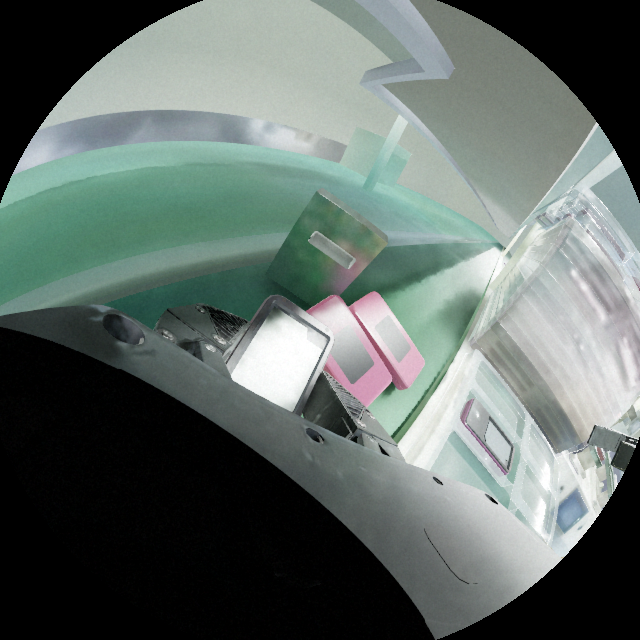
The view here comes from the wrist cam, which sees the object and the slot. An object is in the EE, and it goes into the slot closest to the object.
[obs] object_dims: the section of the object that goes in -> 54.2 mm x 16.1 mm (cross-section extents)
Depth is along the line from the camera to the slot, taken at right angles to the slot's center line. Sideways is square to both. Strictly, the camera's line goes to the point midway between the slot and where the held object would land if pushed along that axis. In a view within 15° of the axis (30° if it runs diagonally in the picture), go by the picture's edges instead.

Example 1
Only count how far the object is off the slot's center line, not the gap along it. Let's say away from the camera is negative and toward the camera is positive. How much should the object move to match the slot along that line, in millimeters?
-1.9 mm
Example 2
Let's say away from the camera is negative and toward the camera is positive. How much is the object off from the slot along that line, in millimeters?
+1.9 mm
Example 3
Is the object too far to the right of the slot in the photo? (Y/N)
Y
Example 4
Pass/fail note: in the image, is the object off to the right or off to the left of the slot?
Off to the right
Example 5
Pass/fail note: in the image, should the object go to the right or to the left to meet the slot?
To the left
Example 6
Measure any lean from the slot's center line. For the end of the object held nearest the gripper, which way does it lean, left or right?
left
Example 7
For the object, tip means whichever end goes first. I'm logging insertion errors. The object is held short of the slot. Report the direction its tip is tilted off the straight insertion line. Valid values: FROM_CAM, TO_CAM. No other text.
TO_CAM
